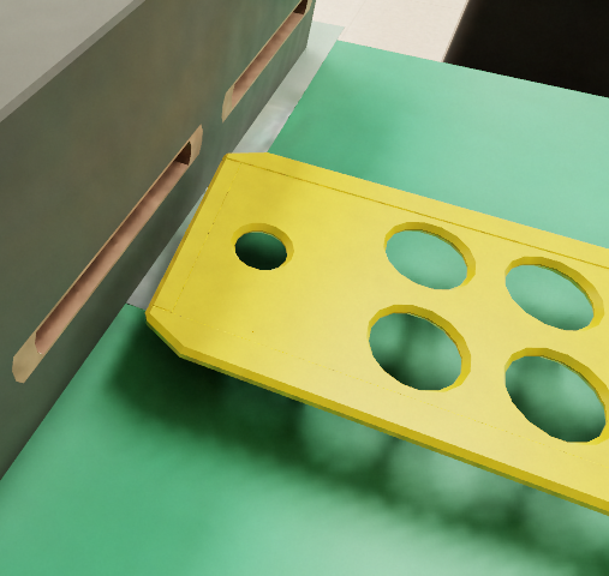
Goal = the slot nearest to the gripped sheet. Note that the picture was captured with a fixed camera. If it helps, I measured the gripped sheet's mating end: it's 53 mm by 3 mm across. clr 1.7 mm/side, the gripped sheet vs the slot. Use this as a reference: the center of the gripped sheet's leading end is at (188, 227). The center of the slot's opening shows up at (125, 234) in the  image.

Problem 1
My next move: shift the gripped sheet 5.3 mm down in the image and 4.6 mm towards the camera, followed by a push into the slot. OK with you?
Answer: Not yet. Swing the gripped sheet's tail end 2° down in the image and 7° towards the camera, pivoting on its leading end. Then make that move, and slide it straight in.
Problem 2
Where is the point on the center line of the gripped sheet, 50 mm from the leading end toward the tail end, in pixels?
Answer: (466, 316)
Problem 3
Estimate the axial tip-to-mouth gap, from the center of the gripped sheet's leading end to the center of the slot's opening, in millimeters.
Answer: 9.6 mm
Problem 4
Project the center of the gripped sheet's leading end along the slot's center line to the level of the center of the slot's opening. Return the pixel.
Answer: (143, 211)
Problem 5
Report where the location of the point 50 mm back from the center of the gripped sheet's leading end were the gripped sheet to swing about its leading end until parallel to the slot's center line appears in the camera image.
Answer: (472, 328)
